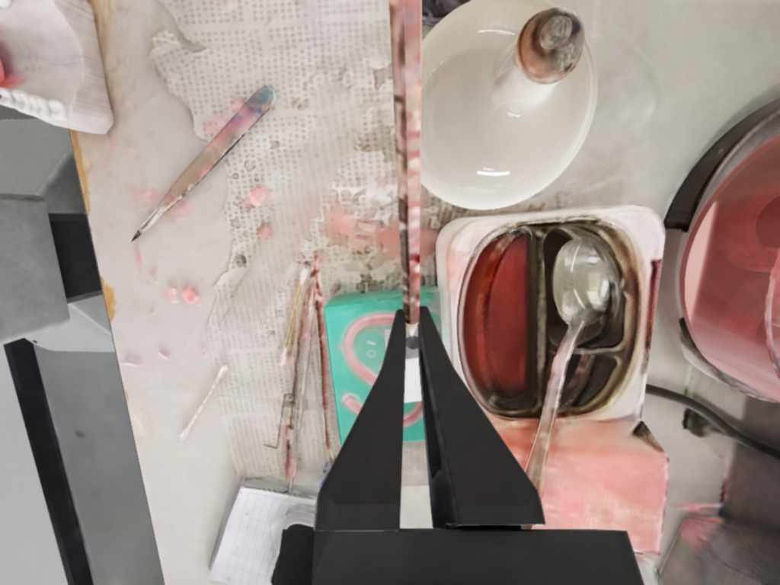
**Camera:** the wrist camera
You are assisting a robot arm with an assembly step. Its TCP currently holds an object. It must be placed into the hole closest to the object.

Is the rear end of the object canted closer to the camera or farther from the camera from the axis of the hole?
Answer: closer
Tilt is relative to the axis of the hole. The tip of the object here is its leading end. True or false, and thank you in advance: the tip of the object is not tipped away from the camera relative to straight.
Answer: False
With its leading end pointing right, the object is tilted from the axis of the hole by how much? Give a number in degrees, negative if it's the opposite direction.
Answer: +1
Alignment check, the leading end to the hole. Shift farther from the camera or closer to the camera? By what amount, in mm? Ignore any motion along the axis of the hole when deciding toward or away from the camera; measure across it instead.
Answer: 10.4 mm farther
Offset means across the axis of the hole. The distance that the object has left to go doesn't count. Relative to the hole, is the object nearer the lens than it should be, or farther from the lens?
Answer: Nearer
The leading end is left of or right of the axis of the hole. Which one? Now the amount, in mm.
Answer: 0.6 mm left
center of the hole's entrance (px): (413, 342)
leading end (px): (412, 336)
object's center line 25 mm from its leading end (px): (411, 295)
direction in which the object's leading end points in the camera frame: [0.06, 0.72, 0.69]
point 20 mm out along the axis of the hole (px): (413, 314)
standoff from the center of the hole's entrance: 16.8 mm
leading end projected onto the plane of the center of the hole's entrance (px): (411, 359)
